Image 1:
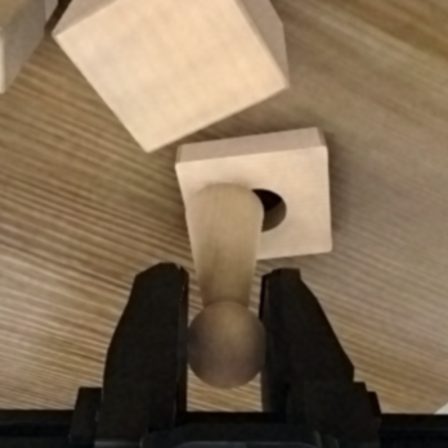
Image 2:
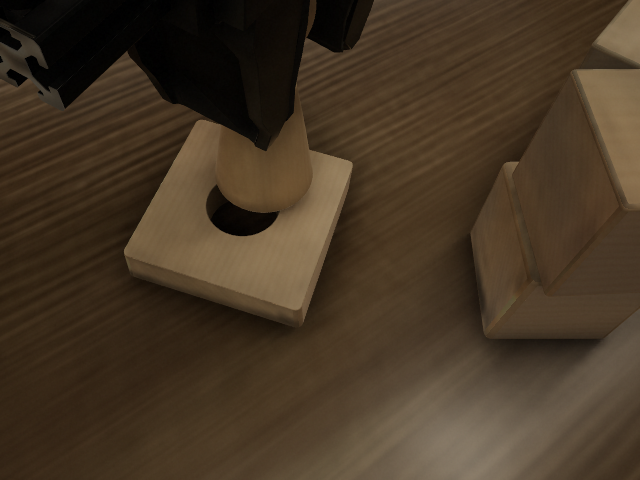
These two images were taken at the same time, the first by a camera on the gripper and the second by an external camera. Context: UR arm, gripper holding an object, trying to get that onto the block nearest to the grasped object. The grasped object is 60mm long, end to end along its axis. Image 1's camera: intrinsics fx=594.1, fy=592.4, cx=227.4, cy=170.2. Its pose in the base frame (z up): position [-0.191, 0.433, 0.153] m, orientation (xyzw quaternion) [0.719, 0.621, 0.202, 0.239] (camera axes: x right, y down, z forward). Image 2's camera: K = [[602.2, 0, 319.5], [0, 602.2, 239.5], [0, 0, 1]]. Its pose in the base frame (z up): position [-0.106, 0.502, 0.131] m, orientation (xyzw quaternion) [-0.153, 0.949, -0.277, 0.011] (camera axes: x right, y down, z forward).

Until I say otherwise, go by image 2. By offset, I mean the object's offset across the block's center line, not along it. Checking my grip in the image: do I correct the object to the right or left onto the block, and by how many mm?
Left, 5.3 mm
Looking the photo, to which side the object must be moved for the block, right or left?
Left
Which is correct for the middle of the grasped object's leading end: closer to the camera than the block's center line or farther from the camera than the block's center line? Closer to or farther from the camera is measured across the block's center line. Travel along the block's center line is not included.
Farther
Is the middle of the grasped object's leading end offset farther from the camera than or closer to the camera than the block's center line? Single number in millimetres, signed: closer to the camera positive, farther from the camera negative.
-9.1
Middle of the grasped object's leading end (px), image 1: [224, 212]
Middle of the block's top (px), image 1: [258, 210]
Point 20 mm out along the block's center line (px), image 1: [260, 255]
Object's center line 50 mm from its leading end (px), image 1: [226, 344]
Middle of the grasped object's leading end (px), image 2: [264, 172]
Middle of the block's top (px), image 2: [244, 205]
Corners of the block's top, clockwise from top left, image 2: [198, 117], [354, 161], [300, 312], [118, 255]
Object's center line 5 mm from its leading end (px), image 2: [263, 160]
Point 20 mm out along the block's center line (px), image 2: [240, 152]
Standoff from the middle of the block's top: 1.0 mm
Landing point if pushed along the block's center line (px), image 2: [264, 175]
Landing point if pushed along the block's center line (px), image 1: [224, 210]
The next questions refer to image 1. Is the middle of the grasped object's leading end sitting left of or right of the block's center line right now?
Left
